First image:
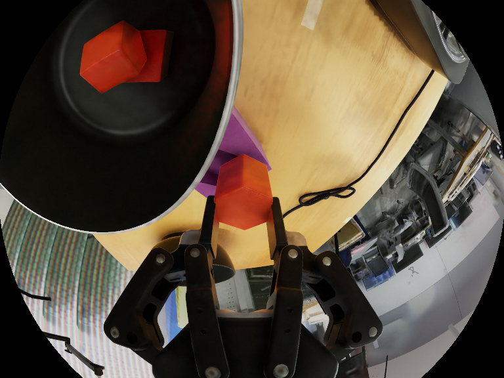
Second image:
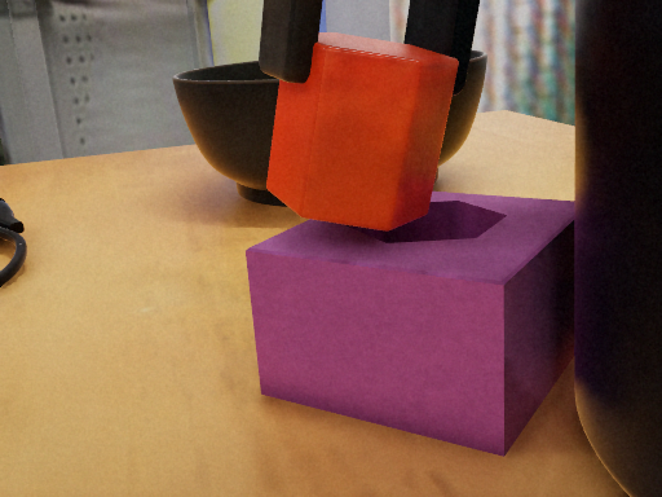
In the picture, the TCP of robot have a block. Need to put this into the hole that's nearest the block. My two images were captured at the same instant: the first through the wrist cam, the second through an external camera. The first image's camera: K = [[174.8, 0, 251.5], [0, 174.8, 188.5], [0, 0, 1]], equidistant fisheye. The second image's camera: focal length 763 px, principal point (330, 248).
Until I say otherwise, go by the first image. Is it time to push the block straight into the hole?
Not yet. Swing the block's back end 9 deg to the right and 9 deg away from the viewer, pivoting on its leading end. Move the block 20.8 mm to the left and 5.4 mm toward the viewer. Then guide it straight in.
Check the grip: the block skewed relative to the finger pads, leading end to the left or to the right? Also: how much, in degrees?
0 deg
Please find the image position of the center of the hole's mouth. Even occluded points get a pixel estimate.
(217, 169)
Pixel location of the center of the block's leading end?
(243, 175)
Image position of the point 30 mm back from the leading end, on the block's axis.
(243, 201)
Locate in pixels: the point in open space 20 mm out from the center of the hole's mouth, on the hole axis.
(218, 186)
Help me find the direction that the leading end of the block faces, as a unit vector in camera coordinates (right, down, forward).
[-0.04, -0.64, 0.77]
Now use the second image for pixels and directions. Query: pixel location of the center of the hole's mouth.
(425, 220)
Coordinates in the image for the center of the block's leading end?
(346, 203)
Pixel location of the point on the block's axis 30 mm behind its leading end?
(365, 86)
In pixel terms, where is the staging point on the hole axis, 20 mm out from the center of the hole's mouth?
(422, 145)
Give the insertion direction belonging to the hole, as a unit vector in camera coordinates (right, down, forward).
[0.07, 0.95, 0.30]
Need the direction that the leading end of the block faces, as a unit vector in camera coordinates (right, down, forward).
[-0.15, 0.93, 0.35]
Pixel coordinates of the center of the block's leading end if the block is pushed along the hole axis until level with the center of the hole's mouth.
(348, 231)
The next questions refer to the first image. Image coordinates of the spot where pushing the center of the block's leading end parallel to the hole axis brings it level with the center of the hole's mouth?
(242, 169)
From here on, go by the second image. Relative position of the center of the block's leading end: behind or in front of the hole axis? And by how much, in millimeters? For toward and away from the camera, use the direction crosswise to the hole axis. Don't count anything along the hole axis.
In front, 7.2 mm
